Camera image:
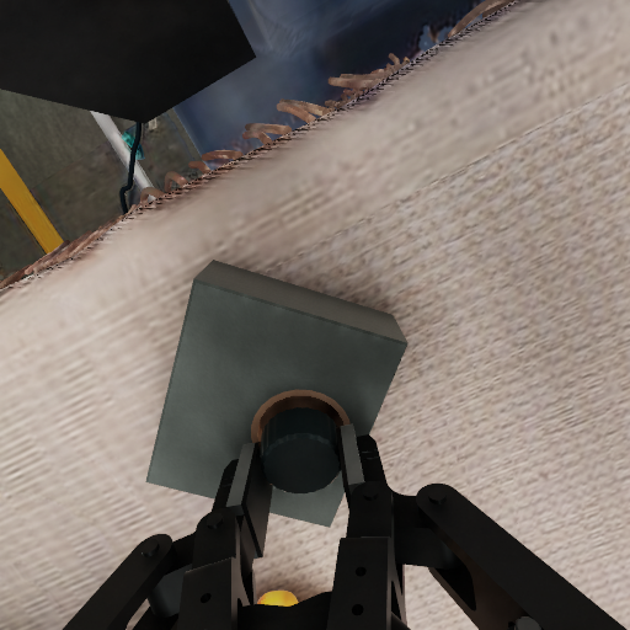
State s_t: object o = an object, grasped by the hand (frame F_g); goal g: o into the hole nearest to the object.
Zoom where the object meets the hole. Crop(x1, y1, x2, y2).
crop(220, 350, 400, 530)
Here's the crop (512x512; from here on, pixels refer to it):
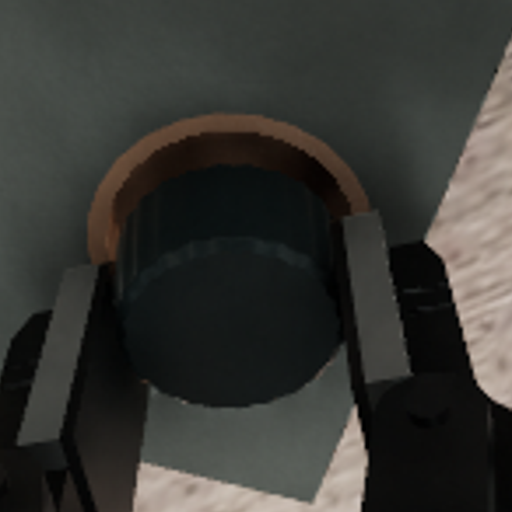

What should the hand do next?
Swing the object's back end 3° left and 8° towards the camera, pivoting on its leading end. Then slide it straight in.

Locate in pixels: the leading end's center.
x=229, y=251

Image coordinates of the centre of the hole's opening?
x=230, y=239

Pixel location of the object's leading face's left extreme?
x=116, y=251

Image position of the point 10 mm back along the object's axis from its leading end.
x=231, y=303

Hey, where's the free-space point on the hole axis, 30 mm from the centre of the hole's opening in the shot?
x=225, y=384

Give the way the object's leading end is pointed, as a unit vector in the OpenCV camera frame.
[-0.05, -0.46, 0.89]

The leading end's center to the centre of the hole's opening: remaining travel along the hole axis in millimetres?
3 mm

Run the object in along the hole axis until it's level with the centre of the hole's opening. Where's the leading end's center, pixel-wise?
x=229, y=237

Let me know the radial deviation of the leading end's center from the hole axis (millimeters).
0
